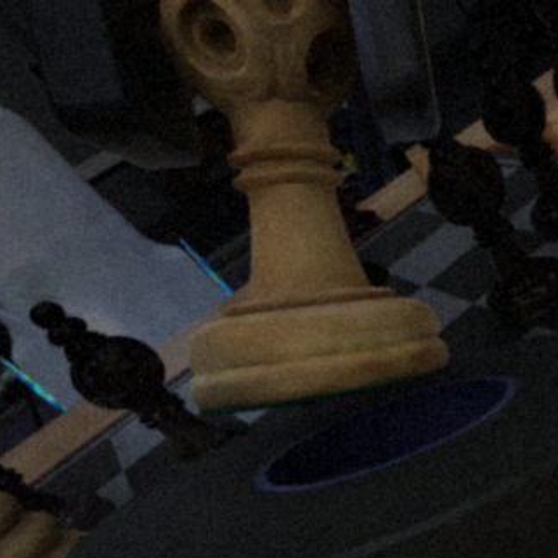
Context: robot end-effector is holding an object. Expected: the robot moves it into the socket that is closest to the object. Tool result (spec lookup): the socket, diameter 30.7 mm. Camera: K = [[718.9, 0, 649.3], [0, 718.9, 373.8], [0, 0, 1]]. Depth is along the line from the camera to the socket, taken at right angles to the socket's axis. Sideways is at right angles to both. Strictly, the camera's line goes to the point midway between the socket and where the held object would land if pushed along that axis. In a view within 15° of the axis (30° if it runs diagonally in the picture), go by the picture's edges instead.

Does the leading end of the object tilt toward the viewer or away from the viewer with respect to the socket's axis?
toward

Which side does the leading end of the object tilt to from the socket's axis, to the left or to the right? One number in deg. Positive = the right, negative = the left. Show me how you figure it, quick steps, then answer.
Leading end at [330, 389]
30 mm back along its center line: [280, 141]
If it were straight, that would be at [227, 143]
The difference has a component of 51.4 px to the right
At about 9.41 px/mm, that's 51.4 / 9.41 = 5.5 mm
Its rear end leans asin(5.5 / 30) = 11° that way, so its leading end points to the left
=> -11

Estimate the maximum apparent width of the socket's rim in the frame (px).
258

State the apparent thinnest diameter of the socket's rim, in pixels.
56

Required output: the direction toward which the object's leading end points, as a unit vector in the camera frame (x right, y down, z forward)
[0.14, 0.98, 0.12]

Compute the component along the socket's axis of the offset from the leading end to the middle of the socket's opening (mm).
7.0

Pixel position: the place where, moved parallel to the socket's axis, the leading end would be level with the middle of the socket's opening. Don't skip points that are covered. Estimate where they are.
[352, 440]
